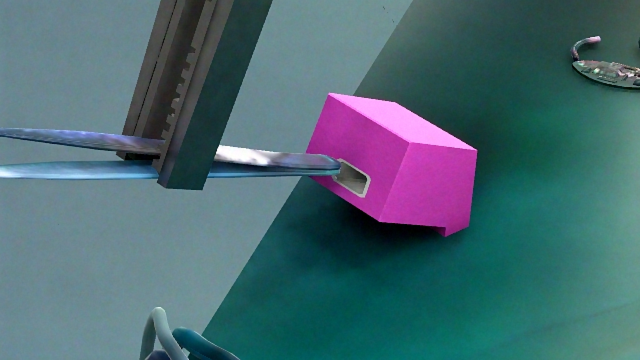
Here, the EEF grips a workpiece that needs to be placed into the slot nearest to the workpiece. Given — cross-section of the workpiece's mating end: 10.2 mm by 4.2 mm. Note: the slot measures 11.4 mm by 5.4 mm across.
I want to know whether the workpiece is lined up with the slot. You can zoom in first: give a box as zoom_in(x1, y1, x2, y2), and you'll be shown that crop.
zoom_in(190, 70, 390, 270)
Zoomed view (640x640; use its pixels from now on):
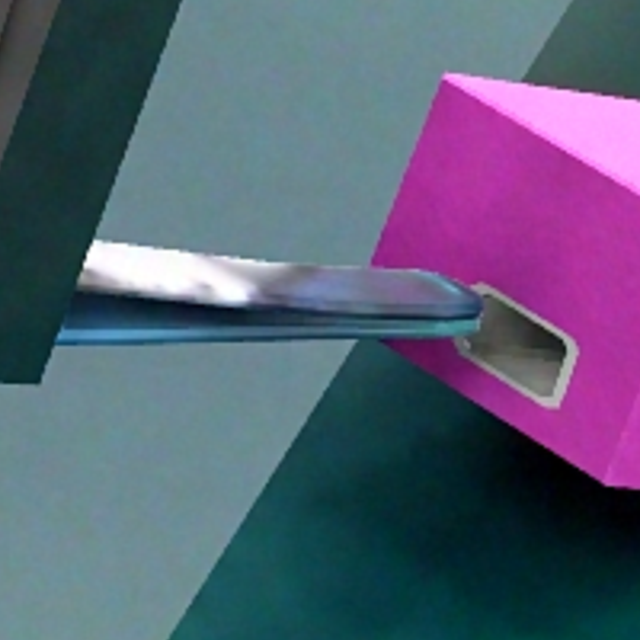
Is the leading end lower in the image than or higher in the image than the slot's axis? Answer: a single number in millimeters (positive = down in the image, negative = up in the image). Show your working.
Leading end at (461, 302), slot at (515, 345)
Gap along the axis ≈ 3.9 mm
Pushed straight in, it lands at (492, 305)
Its miss has a component of 36.8 px up in the image
Scale that way ≈ 11.81 px/mm
Offset = 36.8 / 11.81 = 3.1 mm
Final answer: -3.1
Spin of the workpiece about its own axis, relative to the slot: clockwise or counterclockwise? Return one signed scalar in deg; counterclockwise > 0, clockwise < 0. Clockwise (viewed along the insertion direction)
3
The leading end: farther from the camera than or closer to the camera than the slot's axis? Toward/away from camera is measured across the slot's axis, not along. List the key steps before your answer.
Leading end at (461, 302), slot at (515, 345)
Gap along the axis ≈ 3.9 mm
Pushed straight in, it lands at (492, 305)
Its miss has a component of 27.0 px farther from the camera
Scale that way ≈ 8.94 px/mm
Offset = 27.0 / 8.94 = 3.0 mm
Final answer: Farther
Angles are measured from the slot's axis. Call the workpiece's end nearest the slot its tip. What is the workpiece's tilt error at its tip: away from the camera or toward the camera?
The tip is off by 2° toward the camera.
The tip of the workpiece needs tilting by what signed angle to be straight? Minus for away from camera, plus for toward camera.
-2°
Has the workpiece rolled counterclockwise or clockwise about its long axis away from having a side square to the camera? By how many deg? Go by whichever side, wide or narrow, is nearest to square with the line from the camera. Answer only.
Clockwise, 21 degrees
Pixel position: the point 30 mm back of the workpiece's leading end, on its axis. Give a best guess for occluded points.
(207, 294)
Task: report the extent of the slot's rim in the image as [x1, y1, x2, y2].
[459, 288, 572, 402]
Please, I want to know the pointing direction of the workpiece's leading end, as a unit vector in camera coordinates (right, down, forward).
[0.69, 0.02, 0.72]
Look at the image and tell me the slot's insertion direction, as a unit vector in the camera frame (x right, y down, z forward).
[0.66, 0.07, 0.75]
